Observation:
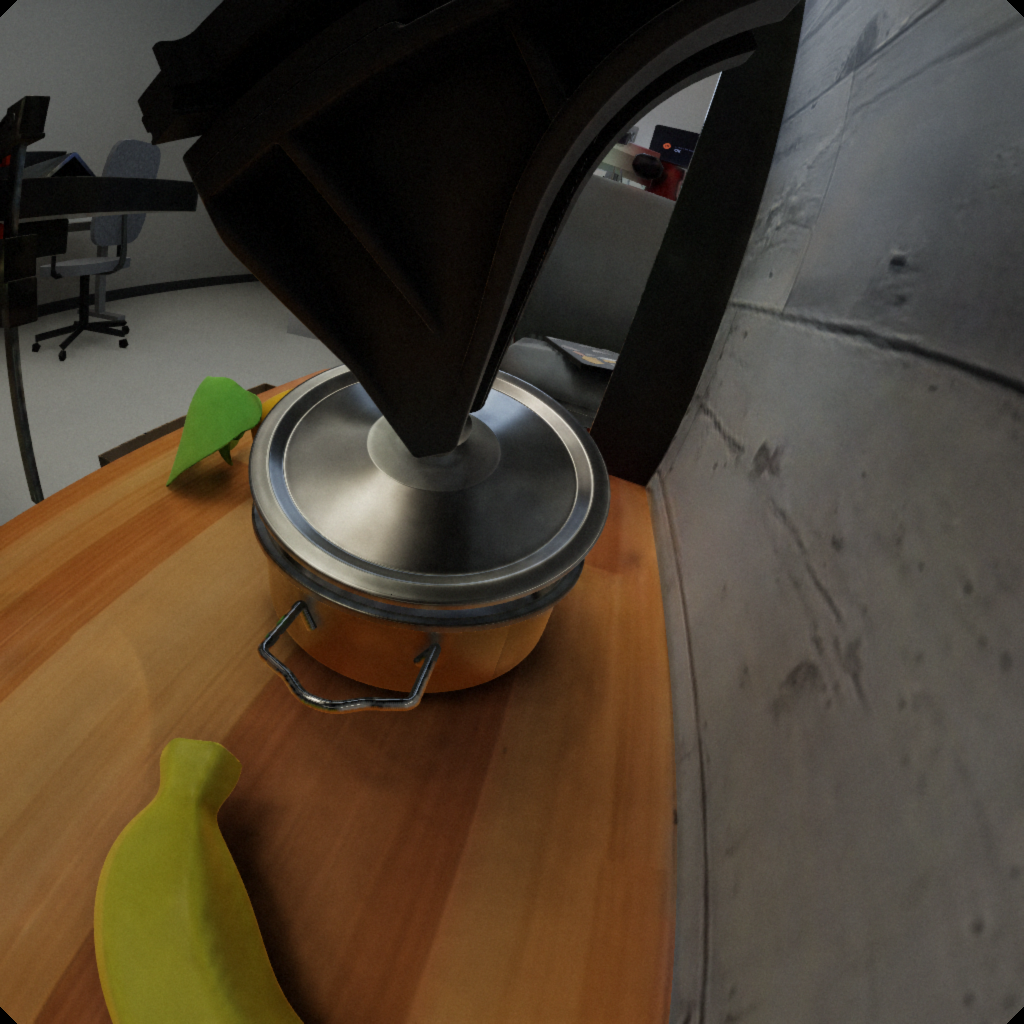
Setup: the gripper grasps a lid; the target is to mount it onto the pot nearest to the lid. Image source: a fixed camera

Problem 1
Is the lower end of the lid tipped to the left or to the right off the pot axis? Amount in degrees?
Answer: right, 2 degrees
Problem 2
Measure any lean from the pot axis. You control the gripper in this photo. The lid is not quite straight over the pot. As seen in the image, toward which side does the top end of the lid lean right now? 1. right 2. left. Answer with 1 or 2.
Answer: 2
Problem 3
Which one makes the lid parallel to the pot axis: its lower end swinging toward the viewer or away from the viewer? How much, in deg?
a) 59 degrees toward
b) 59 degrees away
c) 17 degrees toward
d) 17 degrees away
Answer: c
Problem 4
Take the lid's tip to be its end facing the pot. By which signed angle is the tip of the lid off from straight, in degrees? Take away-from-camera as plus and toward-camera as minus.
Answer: +17°
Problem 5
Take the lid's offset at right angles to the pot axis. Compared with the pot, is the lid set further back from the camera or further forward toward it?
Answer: Further forward
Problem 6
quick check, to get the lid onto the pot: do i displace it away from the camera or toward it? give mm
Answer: away from the camera, 1.6 mm
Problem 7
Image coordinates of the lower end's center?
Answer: [433, 454]
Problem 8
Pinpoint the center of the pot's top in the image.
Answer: [422, 506]
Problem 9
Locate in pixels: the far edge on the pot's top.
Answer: [434, 442]
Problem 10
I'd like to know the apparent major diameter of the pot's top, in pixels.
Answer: 339 px
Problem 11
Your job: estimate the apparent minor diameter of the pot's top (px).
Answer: 183 px
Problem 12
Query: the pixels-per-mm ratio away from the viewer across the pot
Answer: 1.7
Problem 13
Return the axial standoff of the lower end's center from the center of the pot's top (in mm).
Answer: 17.6 mm
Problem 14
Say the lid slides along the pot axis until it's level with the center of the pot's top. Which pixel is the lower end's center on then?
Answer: [423, 509]
